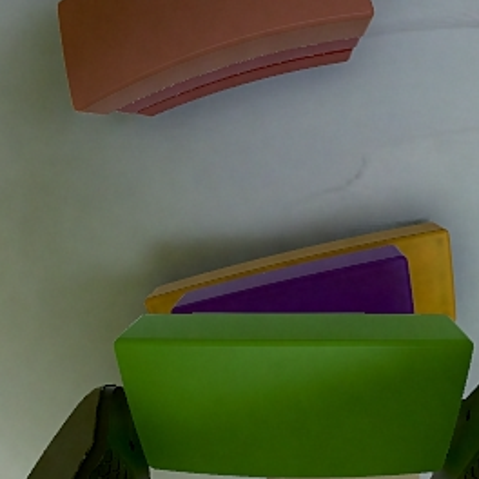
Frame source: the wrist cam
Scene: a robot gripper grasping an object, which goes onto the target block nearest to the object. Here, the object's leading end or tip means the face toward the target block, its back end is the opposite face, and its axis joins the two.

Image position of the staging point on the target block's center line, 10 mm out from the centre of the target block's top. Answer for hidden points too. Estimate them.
[295, 358]

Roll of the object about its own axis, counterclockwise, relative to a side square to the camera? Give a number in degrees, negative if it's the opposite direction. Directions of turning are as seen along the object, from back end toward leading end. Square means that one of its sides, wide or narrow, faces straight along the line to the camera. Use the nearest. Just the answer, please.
4.4

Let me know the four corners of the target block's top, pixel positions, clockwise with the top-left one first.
[166, 309], [409, 254], [421, 362], [207, 403]

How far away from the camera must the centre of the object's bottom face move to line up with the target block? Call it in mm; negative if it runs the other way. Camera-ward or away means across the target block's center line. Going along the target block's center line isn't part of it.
0.5

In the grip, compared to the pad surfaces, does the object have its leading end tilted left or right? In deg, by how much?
Left, 0.4°

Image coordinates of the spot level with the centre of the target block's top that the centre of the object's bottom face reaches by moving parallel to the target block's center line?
[297, 335]

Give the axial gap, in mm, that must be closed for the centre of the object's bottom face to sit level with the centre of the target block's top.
19.5 mm

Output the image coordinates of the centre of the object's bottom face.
[293, 381]

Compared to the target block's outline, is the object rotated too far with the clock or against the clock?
with

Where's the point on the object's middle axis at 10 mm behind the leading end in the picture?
[291, 411]

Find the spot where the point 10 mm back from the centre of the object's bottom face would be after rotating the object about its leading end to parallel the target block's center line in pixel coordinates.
[291, 414]

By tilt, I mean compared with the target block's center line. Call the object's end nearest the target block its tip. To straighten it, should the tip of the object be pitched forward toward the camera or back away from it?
The tip should be pitched forward toward the camera.

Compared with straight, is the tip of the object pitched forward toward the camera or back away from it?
The tip is pitched back away from the camera.

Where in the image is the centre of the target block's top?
[296, 337]
